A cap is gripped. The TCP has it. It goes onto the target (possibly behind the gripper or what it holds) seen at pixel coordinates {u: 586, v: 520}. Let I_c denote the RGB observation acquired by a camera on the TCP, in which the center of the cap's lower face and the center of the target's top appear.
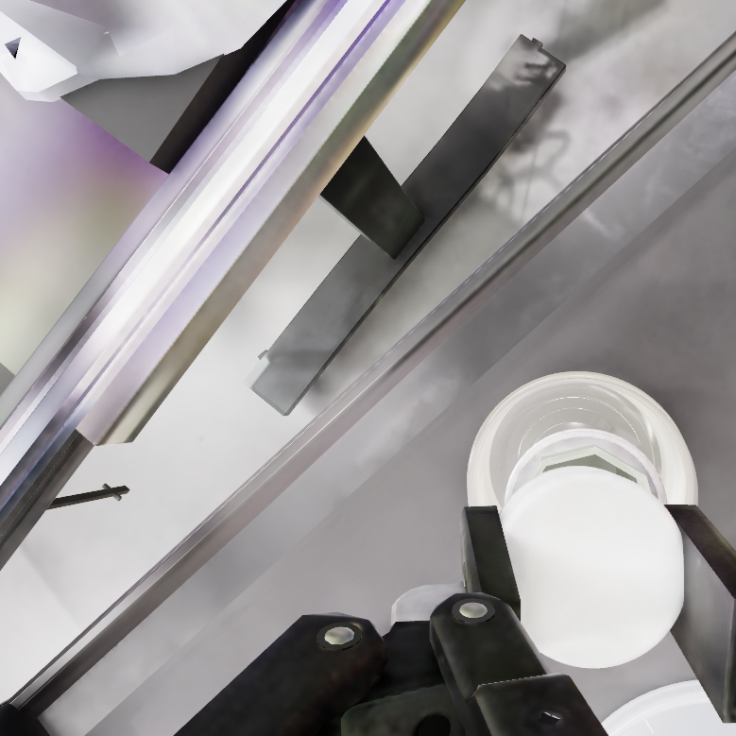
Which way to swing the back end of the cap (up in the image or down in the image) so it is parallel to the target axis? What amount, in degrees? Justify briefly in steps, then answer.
Leading end at (578, 556)
10 mm back along its center line: (588, 565)
If it were straight, that would be at (580, 567)
The difference has a component of 2.0 px up in the image
At about 5.63 px/mm, that's 2.0 / 5.63 = 0.4 mm
Its back end leans asin(0.4 / 10) = 2° that way, so its leading end points down in the image
Answer: Down, 2°
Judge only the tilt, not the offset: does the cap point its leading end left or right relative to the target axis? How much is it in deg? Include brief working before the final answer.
Leading end at (578, 556)
10 mm back along its center line: (588, 565)
If it were straight, that would be at (580, 567)
The difference has a component of 8.1 px right
At about 5.68 px/mm, that's 8.1 / 5.68 = 1.4 mm
Its back end leans asin(1.4 / 10) = 8° that way, so its leading end points left
Answer: Left, 8°
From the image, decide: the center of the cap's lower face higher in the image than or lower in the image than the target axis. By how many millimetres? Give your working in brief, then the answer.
Leading end at (578, 556), target at (586, 520)
Gap along the axis ≈ 6.8 mm
Pushed straight on, it lands at (577, 550)
Its miss has a component of 30.6 px down in the image
Scale that way ≈ 5.07 px/mm
Offset = 30.6 / 5.07 = 6.0 mm
Answer: Lower, 6.0 mm
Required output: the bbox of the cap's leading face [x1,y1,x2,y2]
[488, 465, 669, 649]
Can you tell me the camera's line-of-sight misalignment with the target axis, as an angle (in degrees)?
8°
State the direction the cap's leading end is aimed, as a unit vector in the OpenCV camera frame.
[0.01, 0.08, 1.00]
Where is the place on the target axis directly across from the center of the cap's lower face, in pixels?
(587, 525)
